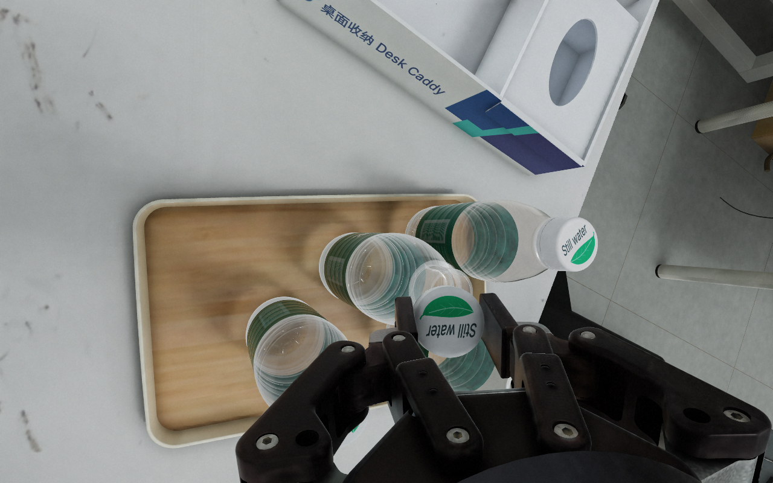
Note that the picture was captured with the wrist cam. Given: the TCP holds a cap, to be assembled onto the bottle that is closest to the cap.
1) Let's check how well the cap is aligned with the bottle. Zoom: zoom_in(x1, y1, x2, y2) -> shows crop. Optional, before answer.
zoom_in(350, 240, 520, 410)
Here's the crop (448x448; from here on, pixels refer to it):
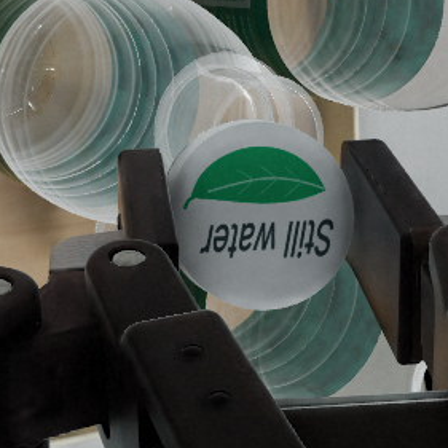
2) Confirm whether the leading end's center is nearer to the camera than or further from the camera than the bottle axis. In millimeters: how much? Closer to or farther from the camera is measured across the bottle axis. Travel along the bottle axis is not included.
Nearer, 6 mm
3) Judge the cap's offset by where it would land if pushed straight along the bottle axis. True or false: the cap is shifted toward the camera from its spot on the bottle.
True
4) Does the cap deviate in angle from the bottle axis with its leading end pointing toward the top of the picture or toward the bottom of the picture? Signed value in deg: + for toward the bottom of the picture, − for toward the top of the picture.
+1.1
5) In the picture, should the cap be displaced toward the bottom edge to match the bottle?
No
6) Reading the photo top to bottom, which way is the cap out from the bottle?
Toward the bottom
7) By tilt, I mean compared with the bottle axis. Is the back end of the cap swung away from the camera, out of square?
No
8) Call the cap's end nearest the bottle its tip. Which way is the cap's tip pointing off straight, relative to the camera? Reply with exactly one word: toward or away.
away
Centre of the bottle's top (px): [267, 140]
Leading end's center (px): [249, 209]
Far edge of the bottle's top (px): [321, 159]
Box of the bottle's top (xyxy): [208, 75, 324, 207]
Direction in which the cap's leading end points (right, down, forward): [0.00, 0.12, 0.99]
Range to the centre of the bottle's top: 22.7 cm
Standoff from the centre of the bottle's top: 11 mm
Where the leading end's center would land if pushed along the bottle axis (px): [221, 198]
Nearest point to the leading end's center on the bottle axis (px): [297, 149]
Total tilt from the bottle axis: 22.5 deg
